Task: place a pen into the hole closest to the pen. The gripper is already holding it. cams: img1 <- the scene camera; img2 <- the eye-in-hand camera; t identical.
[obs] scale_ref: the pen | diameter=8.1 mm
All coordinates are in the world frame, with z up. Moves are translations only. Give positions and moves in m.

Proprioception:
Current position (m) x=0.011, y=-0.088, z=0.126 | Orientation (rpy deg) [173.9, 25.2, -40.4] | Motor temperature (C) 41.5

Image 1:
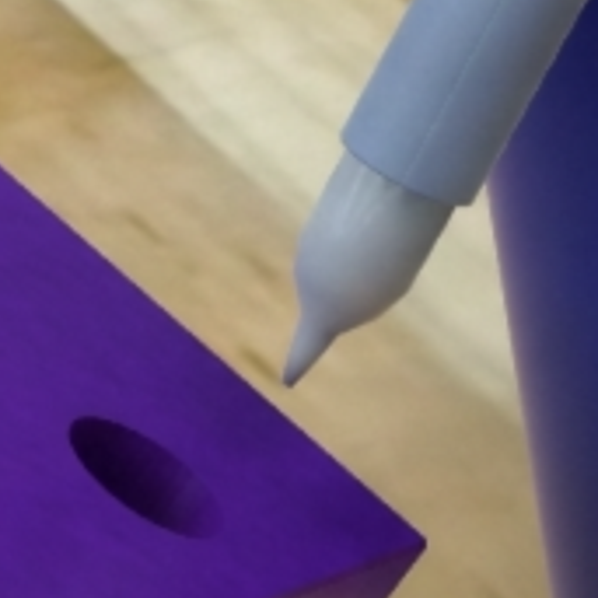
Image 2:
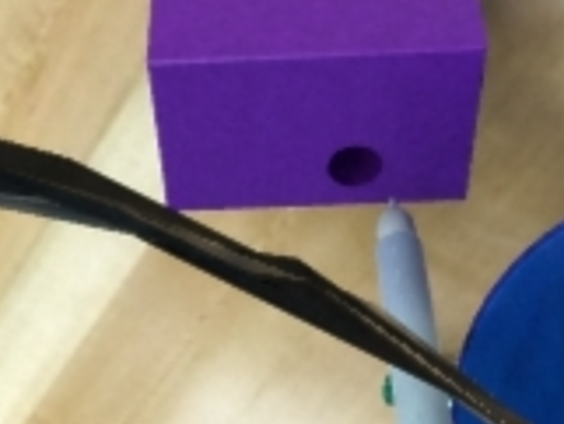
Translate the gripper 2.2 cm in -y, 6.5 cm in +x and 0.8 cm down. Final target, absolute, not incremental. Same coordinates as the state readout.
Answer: x=0.076, y=-0.110, z=0.118
